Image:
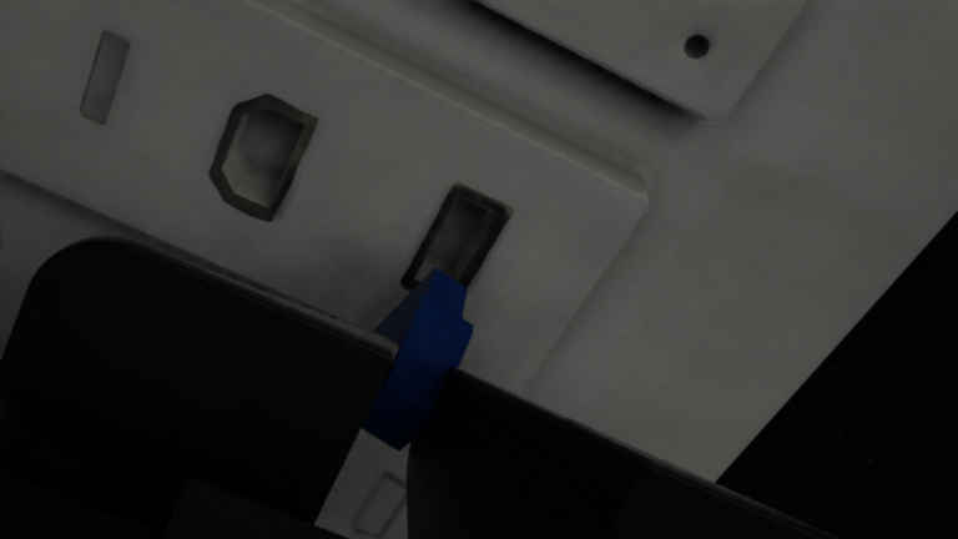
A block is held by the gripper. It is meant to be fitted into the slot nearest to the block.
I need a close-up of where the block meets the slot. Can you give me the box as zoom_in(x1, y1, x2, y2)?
zoom_in(220, 120, 620, 520)
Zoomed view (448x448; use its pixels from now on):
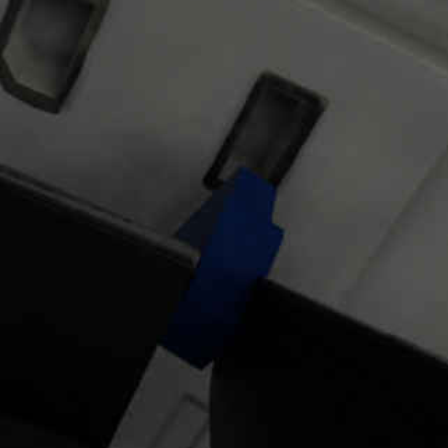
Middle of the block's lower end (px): [223, 213]
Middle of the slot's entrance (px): [262, 144]
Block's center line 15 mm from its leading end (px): [207, 279]
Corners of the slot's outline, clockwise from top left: [268, 86], [312, 107], [257, 199], [215, 180]
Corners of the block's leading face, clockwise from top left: [241, 164], [277, 189], [206, 259], [171, 236]
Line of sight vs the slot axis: 31°
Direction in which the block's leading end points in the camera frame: [0.10, -0.58, 0.81]
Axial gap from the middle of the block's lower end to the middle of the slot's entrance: 11.3 mm
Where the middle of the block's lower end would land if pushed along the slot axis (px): [231, 174]
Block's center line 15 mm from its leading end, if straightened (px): [210, 274]
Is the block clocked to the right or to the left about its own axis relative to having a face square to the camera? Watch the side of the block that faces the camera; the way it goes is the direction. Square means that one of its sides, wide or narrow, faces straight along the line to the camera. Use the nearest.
Right
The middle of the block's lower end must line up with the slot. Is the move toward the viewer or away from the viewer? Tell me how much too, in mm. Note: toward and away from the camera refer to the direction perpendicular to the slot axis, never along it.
6.6 mm toward
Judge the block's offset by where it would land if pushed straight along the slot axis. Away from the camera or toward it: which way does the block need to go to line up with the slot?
toward
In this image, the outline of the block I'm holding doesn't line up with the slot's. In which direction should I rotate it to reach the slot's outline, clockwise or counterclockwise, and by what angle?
Counterclockwise, 11°.
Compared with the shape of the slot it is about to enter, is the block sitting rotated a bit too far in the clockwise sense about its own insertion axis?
Yes
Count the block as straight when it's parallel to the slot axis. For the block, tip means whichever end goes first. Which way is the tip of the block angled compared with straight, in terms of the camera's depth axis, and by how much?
Toward the camera, 4°
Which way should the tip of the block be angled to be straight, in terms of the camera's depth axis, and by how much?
Away from the camera, 4°
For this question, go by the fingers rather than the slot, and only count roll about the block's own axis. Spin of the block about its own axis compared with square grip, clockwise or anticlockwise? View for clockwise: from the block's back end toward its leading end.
Clockwise
